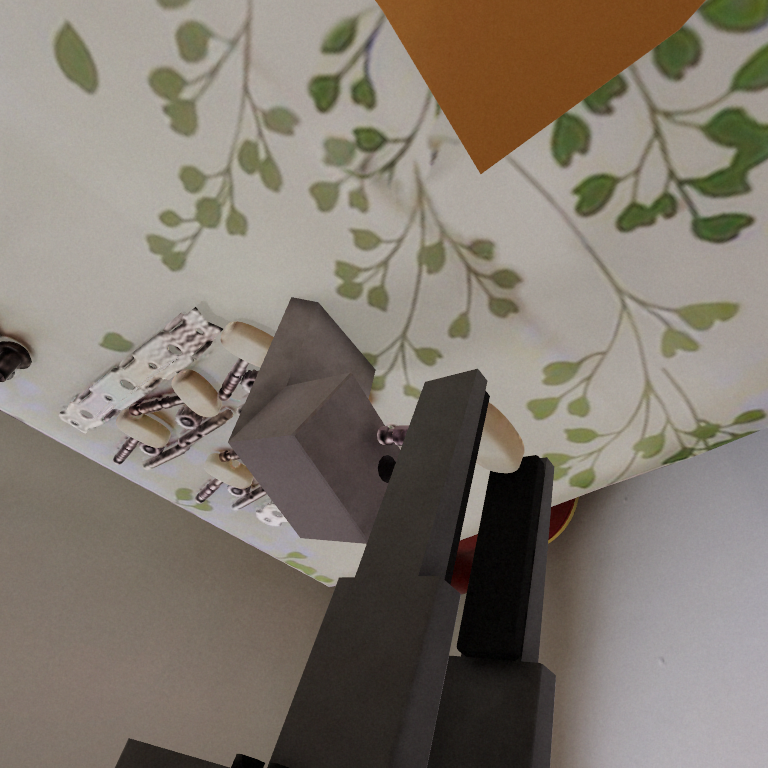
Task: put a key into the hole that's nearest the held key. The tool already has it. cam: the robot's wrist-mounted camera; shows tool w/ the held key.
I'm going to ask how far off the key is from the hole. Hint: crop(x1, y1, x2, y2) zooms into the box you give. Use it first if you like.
crop(320, 370, 460, 510)
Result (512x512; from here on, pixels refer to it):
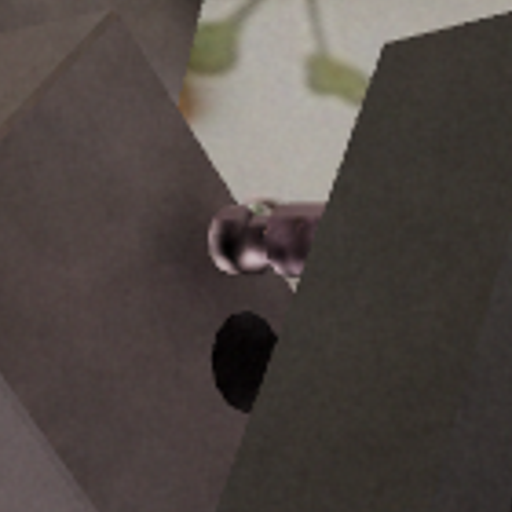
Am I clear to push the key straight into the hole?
No. Tilt the key's tail end 4 degrees up in the image, pivoting on its leading end. Move the key 8.9 mm down in the image and 1.6 mm away from the camera. Then slide it straight in.
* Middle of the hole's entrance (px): (247, 361)
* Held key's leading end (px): (232, 239)
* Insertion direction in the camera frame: [-0.70, 0.13, 0.70]
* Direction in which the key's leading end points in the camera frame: [-0.71, 0.06, 0.70]
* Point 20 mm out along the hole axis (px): (460, 353)
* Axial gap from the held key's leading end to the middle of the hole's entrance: 0.9 mm
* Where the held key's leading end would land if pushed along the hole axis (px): (223, 239)
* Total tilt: 4 degrees
